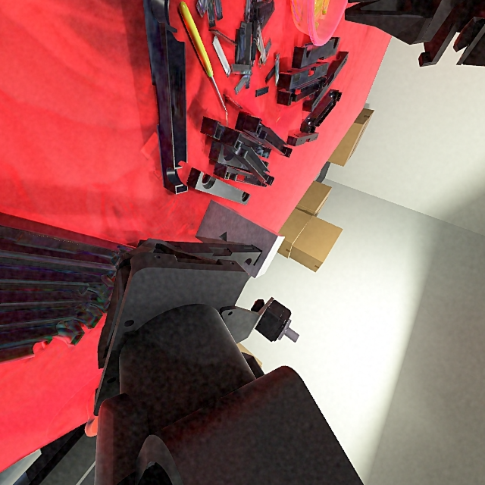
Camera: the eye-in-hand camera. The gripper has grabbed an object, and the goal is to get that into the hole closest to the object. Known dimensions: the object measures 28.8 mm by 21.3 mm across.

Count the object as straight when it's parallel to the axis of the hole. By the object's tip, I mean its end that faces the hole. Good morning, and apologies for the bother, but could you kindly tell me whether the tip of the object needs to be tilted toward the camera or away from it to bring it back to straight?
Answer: Away
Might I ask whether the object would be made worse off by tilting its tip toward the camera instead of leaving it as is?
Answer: Yes
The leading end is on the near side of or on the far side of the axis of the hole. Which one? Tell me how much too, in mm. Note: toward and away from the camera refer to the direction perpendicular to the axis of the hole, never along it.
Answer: 1.9 mm to the near side
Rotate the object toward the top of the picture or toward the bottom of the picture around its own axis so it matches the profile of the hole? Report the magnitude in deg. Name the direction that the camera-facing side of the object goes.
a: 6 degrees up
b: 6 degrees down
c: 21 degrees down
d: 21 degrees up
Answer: a
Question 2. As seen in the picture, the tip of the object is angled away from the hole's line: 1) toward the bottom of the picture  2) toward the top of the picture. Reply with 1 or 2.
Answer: 1
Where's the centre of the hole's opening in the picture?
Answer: (253, 255)
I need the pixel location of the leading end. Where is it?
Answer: (252, 255)
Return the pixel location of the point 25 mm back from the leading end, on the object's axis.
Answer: (244, 255)
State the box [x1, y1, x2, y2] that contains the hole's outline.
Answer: [243, 244, 262, 266]
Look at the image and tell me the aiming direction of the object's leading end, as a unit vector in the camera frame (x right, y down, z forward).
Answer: [0.59, 0.04, 0.80]
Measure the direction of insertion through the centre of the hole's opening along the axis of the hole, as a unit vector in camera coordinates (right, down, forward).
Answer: [0.43, -0.01, 0.90]
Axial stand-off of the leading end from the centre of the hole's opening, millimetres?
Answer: Hard to tell at this size: probably 0 to 15 mm. A closer look would help.
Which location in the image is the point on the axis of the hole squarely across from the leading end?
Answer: (251, 255)
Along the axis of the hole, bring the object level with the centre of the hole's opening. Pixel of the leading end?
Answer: (254, 254)
